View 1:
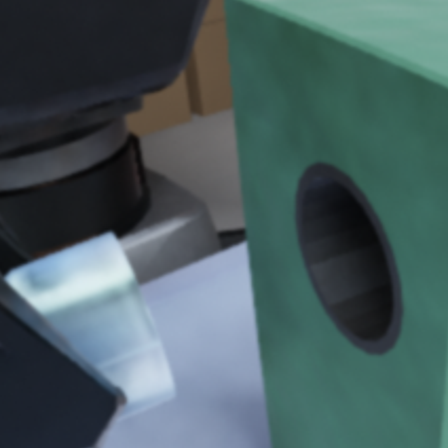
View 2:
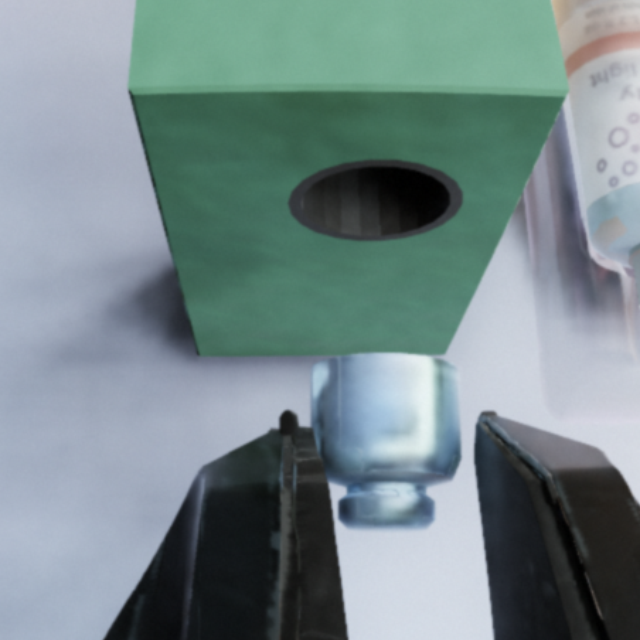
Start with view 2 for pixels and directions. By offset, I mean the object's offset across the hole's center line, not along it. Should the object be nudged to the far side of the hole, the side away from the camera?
Yes
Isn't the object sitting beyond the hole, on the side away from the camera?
No
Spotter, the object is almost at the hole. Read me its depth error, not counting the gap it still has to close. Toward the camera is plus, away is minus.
+1.8 mm
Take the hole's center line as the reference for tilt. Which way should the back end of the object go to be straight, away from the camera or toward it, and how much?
Toward the camera, 3.9 degrees.
